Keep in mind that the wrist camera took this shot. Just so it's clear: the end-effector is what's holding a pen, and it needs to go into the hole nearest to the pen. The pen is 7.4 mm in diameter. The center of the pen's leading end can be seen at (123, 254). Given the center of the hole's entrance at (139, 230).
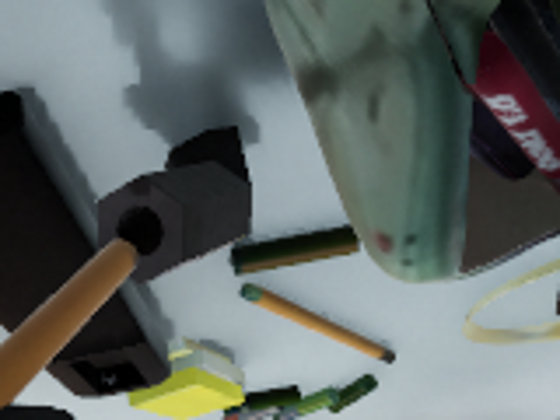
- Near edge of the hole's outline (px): (161, 223)
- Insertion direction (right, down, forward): [0.44, -0.14, 0.89]
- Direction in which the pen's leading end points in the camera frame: [0.30, -0.30, 0.91]
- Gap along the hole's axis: 10.6 mm
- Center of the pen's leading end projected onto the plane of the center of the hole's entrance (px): (146, 246)
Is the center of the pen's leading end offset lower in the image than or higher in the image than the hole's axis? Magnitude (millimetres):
3.7 mm lower
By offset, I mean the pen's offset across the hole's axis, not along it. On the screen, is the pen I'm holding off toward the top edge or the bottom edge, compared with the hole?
bottom
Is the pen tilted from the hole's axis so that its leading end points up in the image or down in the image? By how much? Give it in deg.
11.6° up
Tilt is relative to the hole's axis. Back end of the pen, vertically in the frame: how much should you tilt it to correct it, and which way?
11.6°, up
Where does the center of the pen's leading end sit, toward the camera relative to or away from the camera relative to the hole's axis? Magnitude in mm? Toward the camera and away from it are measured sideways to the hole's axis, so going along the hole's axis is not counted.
0.3 mm toward
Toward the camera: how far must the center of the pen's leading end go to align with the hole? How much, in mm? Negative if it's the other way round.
-0.3
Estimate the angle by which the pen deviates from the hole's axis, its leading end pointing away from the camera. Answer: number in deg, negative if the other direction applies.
5.1
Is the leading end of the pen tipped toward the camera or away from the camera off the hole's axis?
Away
